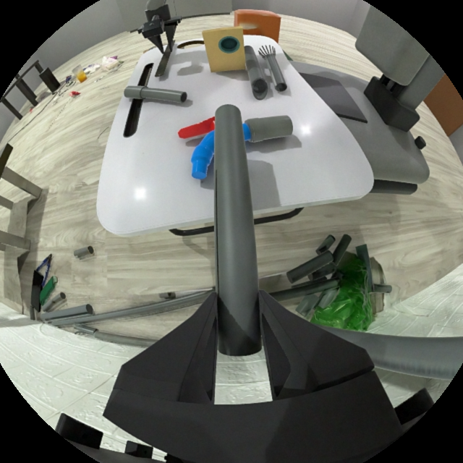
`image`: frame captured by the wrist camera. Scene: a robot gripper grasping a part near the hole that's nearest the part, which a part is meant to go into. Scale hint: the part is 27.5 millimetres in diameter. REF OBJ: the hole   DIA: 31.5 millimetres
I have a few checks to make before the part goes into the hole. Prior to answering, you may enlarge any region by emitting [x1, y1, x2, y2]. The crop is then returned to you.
[120, 20, 320, 220]
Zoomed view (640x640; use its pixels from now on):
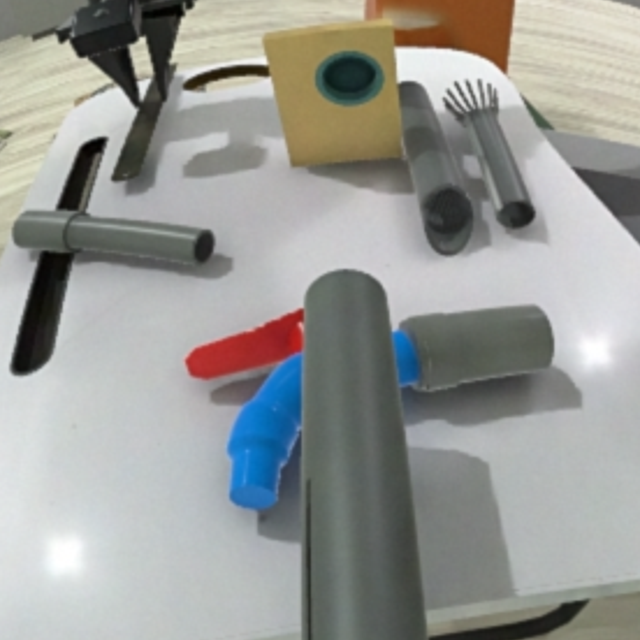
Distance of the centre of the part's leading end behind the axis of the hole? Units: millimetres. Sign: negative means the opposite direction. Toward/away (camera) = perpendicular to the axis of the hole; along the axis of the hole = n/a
9.8
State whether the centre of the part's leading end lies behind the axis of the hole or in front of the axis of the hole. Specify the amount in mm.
9.8 mm behind
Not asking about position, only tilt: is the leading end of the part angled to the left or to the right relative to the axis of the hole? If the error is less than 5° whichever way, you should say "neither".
neither
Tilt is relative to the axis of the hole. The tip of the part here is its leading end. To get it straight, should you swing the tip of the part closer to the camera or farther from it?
closer
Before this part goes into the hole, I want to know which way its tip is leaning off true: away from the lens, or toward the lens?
Away from the lens
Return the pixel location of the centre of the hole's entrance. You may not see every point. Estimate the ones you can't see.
[349, 78]
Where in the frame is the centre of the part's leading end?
[345, 301]
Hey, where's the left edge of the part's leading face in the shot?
[303, 304]
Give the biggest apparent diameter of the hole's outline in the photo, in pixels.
56
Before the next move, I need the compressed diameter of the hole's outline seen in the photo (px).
44
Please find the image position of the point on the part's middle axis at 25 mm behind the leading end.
[348, 346]
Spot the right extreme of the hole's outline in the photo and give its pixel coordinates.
[377, 78]
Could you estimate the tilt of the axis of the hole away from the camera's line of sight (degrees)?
18
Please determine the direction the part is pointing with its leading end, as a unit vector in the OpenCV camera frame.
[-0.04, -0.95, 0.32]
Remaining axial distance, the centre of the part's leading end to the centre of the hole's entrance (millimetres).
Can't tell exactly from this far: about 203 to 244 mm. A closer look would settle it.
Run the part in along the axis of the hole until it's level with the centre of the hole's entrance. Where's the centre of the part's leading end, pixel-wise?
[341, 92]
